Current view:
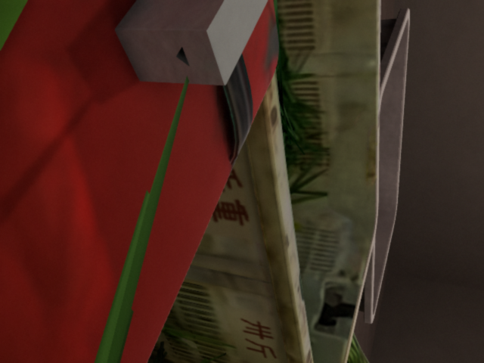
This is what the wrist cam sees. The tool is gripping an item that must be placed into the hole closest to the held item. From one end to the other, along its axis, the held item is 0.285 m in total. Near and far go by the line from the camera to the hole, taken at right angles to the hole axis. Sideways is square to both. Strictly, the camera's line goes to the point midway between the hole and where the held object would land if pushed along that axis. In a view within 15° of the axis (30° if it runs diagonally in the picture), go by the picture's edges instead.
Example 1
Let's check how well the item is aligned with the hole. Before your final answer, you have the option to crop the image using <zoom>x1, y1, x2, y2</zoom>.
<zoom>60, 10, 230, 180</zoom>
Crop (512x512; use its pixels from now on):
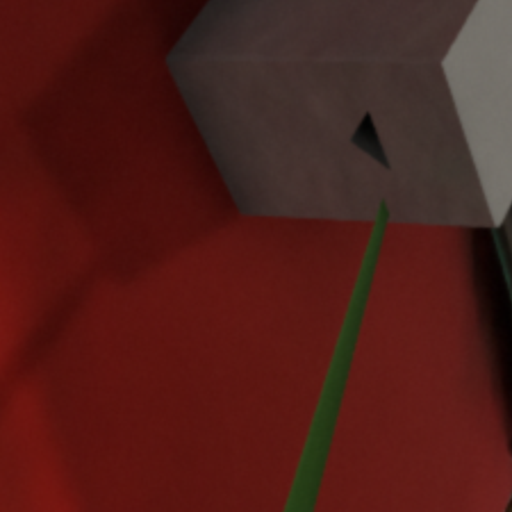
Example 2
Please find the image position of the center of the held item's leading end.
[383, 205]
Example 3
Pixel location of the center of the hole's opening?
[364, 141]
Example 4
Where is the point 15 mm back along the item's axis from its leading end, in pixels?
[349, 324]
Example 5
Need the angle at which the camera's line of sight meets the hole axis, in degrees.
48
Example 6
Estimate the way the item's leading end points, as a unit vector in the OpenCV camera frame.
[0.12, -0.78, 0.61]
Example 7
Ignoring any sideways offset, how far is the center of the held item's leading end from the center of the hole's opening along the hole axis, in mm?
3.5 mm
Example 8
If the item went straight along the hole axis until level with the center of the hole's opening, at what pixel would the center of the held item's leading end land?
[398, 179]
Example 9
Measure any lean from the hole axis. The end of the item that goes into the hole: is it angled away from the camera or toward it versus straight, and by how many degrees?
Away from the camera, 8°
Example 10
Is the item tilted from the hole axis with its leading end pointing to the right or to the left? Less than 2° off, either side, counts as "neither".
Left
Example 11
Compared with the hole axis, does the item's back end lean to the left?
No
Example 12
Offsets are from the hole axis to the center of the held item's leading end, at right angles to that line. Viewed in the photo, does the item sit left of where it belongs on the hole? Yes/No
No
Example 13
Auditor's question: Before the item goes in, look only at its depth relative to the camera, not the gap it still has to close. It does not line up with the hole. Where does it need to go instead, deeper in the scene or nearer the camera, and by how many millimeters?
Nearer the camera, 1.9 mm
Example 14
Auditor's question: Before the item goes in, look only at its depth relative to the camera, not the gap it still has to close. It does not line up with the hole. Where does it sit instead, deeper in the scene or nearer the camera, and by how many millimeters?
Deeper in the scene, 1.9 mm
